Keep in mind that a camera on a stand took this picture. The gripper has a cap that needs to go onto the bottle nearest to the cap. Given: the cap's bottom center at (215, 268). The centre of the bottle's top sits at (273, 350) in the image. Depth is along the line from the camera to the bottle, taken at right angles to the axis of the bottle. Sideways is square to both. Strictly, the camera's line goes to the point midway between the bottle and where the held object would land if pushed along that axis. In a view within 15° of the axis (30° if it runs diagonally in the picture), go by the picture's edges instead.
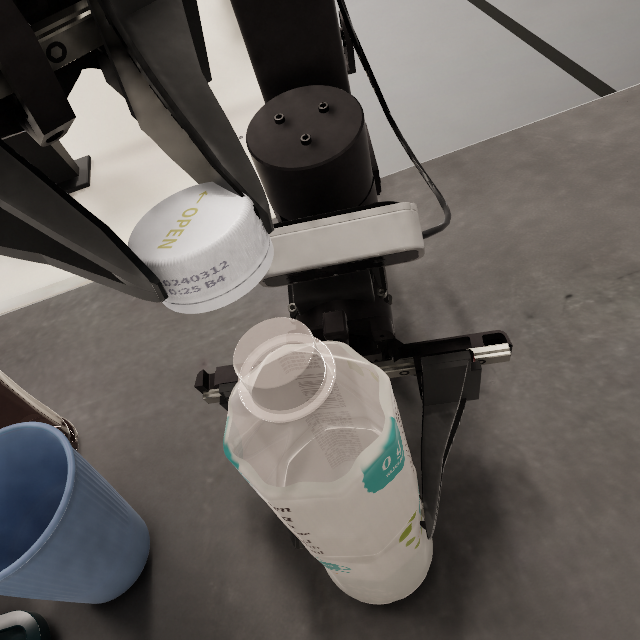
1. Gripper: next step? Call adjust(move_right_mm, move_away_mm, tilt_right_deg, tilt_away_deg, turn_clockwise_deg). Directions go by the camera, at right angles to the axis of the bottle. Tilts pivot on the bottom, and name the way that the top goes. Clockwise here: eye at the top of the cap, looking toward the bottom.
adjust(2.9, -3.6, 1, -6, 0)
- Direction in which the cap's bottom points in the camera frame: [0.28, 0.66, 0.69]
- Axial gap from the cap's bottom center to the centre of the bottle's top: 0.0338 m
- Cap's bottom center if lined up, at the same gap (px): (231, 271)
